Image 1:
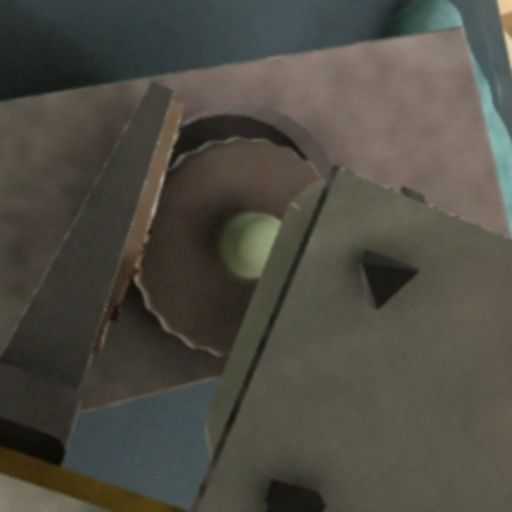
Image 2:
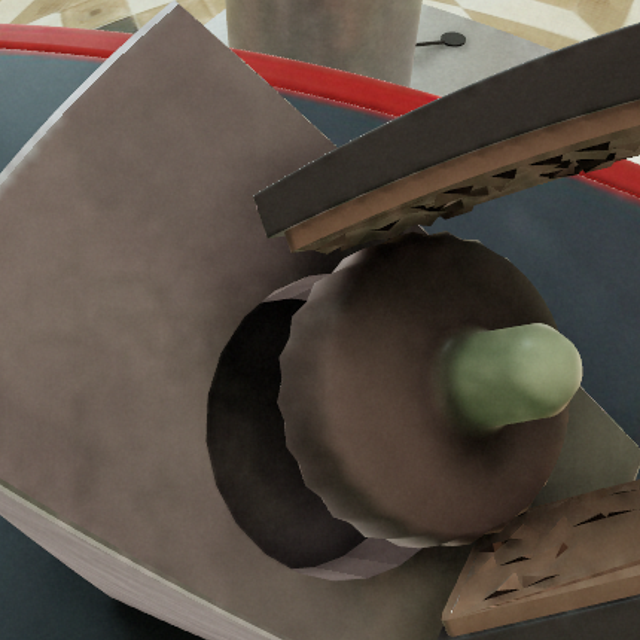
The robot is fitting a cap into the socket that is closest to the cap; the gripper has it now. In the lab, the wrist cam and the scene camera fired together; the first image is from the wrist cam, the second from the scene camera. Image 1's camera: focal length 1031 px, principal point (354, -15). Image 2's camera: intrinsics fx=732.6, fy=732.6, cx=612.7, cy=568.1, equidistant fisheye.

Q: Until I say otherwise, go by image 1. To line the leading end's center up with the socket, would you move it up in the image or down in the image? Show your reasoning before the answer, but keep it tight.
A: Leading end at (235, 243), socket at (241, 206)
Gap along the axis ≈ 4.4 mm
Pushed straight in, it lands at (231, 244)
Its miss has a component of 37.3 px down in the image
Scale that way ≈ 5.79 px/mm
Offset = 37.3 / 5.79 = 6.4 mm
Final answer: up
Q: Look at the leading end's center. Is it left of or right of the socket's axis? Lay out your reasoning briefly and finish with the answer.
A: Leading end at (235, 243), socket at (241, 206)
Gap along the axis ≈ 4.4 mm
Pushed straight in, it lands at (231, 244)
Its miss has a component of 9.0 px left
Scale that way ≈ 5.59 px/mm
Offset = 9.0 / 5.59 = 1.6 mm
Final answer: left
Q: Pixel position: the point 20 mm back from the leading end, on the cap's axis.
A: (258, 244)
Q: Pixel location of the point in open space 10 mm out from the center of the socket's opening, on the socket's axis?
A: (251, 204)
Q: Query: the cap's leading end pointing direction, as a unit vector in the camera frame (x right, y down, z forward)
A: [-0.28, 0.23, 0.93]
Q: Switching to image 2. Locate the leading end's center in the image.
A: (412, 393)
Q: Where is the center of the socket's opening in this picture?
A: (352, 424)
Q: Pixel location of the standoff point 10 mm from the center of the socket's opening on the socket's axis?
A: (398, 418)
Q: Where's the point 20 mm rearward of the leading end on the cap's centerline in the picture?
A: (528, 372)
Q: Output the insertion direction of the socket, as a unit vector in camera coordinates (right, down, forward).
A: [-0.76, -0.09, 0.64]
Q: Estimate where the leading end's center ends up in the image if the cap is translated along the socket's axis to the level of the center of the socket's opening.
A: (392, 397)
